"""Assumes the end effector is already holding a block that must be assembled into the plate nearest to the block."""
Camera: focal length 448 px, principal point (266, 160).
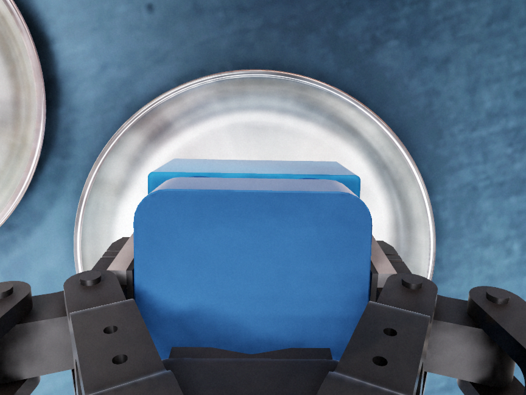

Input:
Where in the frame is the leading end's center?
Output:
(253, 241)

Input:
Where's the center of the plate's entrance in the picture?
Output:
(256, 253)

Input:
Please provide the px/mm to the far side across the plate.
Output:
2.5

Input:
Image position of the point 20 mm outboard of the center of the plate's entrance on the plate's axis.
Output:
(255, 273)

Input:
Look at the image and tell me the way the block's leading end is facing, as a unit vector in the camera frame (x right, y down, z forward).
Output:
[-0.02, -0.12, 0.99]

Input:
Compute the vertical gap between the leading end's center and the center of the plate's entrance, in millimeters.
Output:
3.2

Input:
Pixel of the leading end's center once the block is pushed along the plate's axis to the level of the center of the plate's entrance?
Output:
(254, 239)

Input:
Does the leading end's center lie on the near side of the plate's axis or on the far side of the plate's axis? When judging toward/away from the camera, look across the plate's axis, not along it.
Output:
Near side

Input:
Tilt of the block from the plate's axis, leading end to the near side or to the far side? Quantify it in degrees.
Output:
1° to the far side

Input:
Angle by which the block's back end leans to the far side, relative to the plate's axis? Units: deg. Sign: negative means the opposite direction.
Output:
-1
